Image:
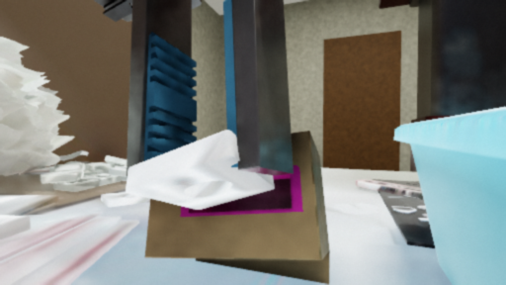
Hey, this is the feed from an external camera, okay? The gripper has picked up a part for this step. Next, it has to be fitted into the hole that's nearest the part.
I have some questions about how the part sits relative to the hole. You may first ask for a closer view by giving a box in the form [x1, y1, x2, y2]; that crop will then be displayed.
[150, 65, 370, 285]
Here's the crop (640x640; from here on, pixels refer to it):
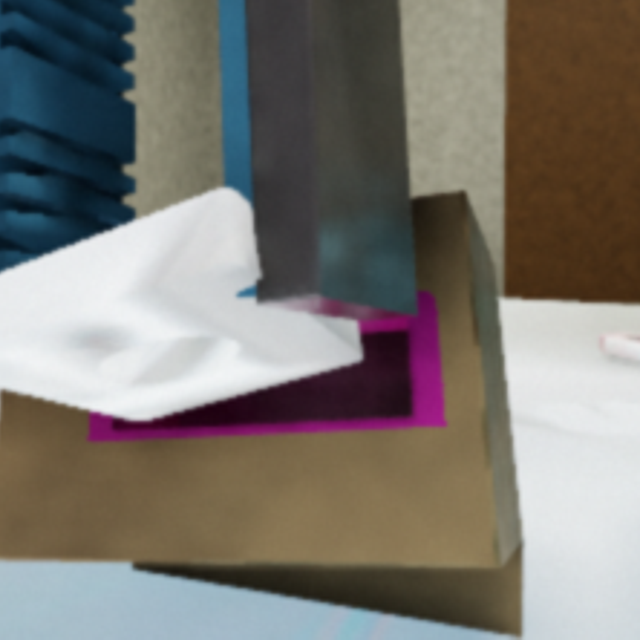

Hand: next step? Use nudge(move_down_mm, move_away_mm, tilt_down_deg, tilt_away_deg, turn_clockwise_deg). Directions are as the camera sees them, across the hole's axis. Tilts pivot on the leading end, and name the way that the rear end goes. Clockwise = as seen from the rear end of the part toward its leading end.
nudge(0.4, 0.0, 4, -10, 9)

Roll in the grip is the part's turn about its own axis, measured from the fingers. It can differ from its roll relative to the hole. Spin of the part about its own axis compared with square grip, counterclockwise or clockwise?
Counterclockwise

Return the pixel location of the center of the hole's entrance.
x=252, y=369

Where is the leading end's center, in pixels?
x=244, y=362

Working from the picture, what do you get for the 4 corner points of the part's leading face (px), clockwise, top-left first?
x=138, y=365, x=357, y=298, x=367, y=359, x=139, y=422

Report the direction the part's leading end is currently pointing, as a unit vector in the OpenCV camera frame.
[0.46, 0.38, 0.80]

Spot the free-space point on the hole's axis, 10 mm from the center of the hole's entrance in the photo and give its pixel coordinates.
x=217, y=358

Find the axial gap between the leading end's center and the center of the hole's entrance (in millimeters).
3.0 mm

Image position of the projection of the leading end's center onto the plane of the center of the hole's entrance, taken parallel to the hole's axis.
x=253, y=366
